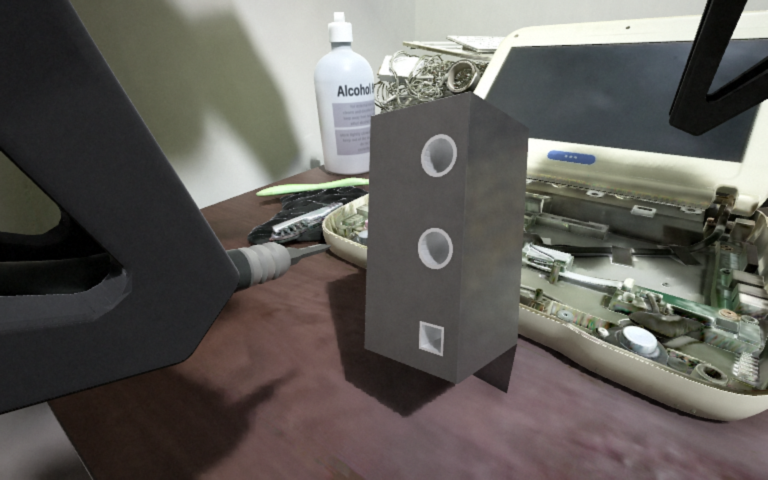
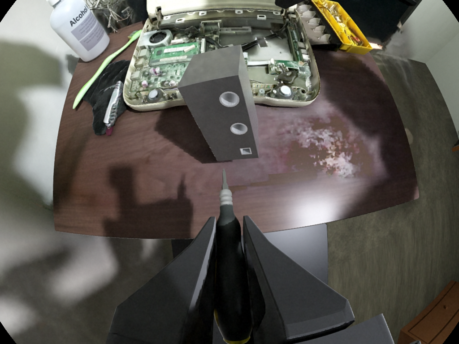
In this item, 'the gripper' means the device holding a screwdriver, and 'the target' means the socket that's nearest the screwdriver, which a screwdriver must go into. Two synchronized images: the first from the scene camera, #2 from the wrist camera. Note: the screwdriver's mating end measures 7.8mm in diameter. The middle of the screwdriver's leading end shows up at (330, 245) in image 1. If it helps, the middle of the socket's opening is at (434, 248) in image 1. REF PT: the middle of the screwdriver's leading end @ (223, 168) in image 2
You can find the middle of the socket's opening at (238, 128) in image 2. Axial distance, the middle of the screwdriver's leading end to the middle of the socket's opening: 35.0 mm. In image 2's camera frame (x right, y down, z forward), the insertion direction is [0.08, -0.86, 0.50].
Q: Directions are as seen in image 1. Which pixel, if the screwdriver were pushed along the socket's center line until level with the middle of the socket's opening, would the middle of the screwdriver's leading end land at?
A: (414, 241)
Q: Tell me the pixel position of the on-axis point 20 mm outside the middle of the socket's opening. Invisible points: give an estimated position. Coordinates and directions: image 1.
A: (393, 251)
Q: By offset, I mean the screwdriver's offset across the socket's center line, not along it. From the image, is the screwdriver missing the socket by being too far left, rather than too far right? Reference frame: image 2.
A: Yes
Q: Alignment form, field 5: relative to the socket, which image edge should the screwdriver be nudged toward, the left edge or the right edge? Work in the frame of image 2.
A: Right edge
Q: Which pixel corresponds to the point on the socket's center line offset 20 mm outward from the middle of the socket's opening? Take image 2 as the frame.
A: (237, 150)
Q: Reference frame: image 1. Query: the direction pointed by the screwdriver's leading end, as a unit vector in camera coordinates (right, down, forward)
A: [0.57, -0.17, 0.81]
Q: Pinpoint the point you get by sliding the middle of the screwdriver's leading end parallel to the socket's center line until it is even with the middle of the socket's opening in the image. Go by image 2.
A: (228, 128)
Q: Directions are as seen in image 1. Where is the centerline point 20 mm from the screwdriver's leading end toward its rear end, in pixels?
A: (261, 263)
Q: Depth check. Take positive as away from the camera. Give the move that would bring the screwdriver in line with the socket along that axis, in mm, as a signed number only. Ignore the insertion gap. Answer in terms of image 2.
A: -0.8
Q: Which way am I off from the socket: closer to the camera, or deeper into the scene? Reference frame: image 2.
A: Deeper into the scene.
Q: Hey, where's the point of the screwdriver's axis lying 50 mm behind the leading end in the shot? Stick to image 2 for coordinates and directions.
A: (229, 248)
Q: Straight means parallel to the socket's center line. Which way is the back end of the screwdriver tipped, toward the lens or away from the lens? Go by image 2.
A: Away from the lens
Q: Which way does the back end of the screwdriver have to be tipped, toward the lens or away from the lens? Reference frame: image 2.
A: Toward the lens
